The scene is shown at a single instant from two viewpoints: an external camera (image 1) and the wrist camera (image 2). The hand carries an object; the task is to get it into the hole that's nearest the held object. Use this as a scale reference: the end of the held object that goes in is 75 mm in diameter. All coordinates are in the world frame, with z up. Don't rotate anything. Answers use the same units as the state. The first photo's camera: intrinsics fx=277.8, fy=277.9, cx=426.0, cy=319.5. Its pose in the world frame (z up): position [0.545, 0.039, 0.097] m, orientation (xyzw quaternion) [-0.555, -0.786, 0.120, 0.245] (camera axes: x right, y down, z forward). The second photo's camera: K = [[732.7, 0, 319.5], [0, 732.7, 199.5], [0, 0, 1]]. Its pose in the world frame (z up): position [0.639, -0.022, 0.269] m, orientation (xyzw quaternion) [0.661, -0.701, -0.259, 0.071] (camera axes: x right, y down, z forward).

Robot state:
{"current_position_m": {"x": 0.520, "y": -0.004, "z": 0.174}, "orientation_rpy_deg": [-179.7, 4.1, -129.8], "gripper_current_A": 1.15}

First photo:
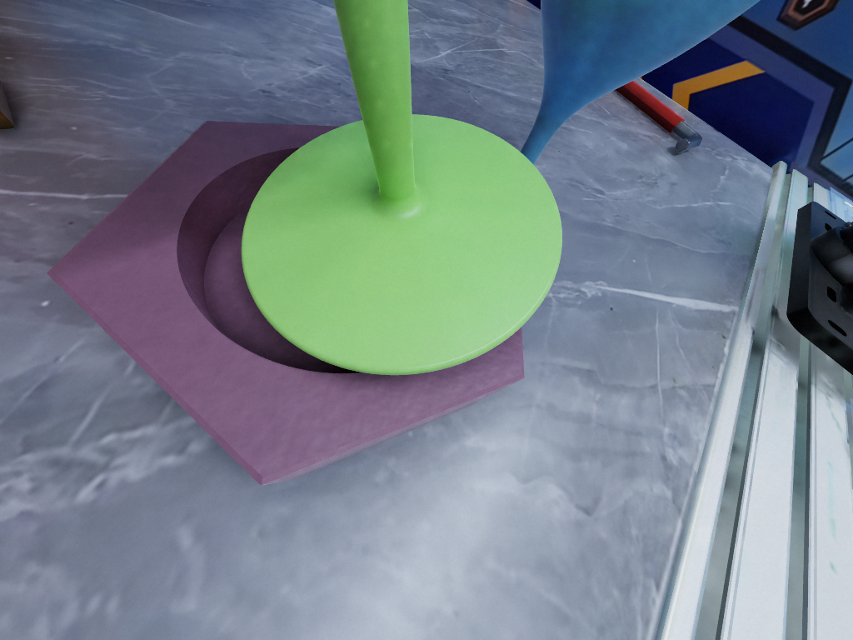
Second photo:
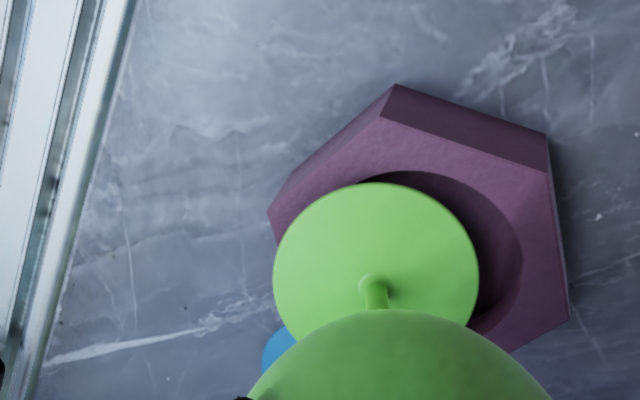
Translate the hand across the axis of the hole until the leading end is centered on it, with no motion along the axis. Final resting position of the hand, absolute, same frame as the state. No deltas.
{"x": 0.520, "y": -0.017, "z": 0.174}

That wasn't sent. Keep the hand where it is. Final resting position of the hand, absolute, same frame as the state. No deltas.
{"x": 0.520, "y": -0.004, "z": 0.174}
